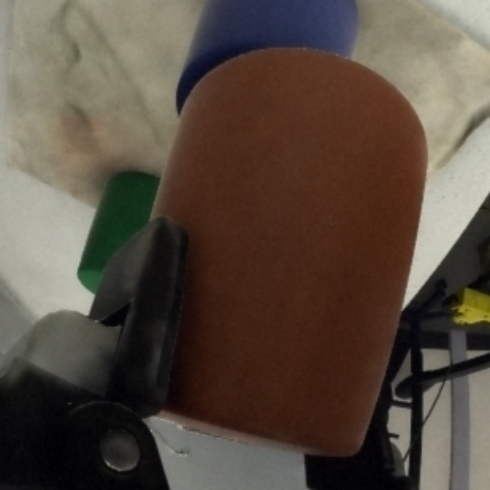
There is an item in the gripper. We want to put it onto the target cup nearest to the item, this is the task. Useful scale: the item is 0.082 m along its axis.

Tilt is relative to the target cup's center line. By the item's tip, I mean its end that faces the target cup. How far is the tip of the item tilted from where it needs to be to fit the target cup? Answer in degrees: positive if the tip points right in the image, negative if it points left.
+3.0°
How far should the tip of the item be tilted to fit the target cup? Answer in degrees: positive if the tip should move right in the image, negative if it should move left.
-3.0°
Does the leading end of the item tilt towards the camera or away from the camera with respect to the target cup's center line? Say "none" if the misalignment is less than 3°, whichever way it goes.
towards
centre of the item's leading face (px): (300, 156)
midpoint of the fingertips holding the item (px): (255, 300)
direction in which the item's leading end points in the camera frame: [0.25, -0.70, 0.67]
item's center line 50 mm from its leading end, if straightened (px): (278, 302)
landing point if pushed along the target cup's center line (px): (303, 133)
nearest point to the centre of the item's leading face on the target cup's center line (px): (243, 140)
